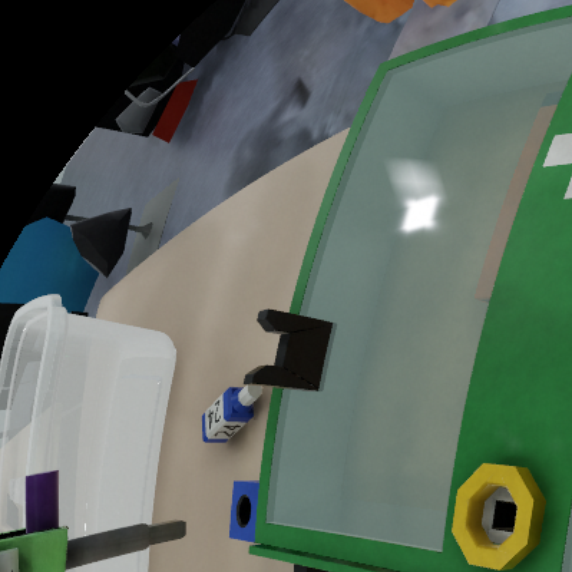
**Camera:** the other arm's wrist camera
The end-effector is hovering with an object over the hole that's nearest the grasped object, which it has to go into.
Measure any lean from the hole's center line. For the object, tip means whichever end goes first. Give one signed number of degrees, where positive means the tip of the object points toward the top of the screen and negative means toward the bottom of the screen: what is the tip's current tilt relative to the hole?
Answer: 4.1
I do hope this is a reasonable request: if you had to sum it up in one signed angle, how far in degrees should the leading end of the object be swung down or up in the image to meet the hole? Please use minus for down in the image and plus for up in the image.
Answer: -4.1°
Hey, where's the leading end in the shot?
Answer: (183, 527)
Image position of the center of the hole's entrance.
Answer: (243, 511)
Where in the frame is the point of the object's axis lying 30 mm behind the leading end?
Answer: (129, 539)
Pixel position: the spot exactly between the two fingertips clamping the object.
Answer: (60, 554)
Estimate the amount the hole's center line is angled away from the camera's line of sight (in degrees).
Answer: 59.6 degrees
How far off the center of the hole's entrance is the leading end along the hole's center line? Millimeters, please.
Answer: 34.9 mm
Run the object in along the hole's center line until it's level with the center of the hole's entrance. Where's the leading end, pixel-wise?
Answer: (242, 522)
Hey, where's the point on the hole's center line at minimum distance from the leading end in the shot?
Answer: (184, 515)
